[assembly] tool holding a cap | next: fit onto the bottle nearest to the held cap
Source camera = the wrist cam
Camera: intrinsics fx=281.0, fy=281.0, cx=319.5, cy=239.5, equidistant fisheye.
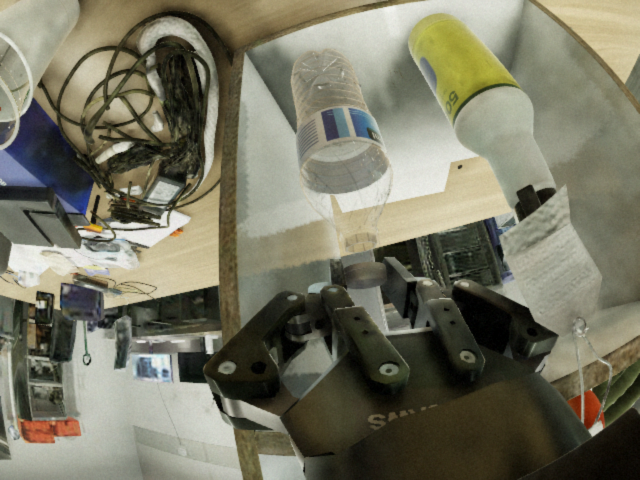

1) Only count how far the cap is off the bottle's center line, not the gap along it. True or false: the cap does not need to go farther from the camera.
False
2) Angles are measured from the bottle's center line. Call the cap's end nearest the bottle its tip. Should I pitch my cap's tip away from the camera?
No.
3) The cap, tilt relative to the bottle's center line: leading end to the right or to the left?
Right
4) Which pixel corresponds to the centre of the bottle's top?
[361, 247]
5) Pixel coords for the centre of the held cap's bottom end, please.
[363, 268]
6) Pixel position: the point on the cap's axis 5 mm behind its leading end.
[364, 277]
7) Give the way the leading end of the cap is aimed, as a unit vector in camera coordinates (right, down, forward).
[-0.07, -0.92, 0.40]
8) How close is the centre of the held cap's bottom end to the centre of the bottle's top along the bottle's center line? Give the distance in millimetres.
15.5 mm
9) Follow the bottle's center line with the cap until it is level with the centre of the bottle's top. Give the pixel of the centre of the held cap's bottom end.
[359, 244]
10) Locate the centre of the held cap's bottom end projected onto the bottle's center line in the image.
[365, 270]
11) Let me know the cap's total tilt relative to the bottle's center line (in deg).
4 degrees
